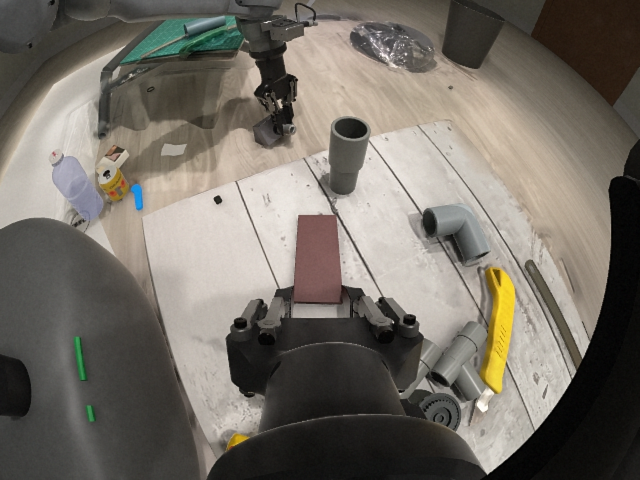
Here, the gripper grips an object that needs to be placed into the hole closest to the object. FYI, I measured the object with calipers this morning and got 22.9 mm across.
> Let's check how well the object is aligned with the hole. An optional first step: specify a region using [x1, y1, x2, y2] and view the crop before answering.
[240, 80, 340, 180]
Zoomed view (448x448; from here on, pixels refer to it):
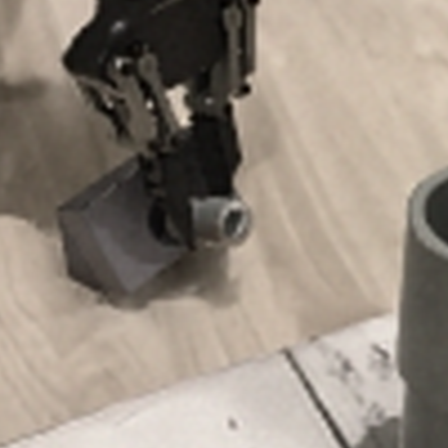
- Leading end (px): (181, 219)
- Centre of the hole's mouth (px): (172, 219)
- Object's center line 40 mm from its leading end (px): (233, 223)
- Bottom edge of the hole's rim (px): (169, 242)
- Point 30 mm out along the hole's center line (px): (200, 222)
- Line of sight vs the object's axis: 38.4 deg
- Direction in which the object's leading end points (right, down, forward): [-0.72, -0.34, 0.61]
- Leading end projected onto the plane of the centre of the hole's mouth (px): (178, 218)
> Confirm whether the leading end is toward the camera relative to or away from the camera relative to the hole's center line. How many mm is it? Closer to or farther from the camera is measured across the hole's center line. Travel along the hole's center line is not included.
Hard to tell from this view: probably between 4.0 mm toward and 7.0 mm away. A closer look or another angle would help.
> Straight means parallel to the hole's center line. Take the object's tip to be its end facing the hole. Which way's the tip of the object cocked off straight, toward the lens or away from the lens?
Toward
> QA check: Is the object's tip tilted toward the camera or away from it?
The tip is tilted 11.2° toward the camera.
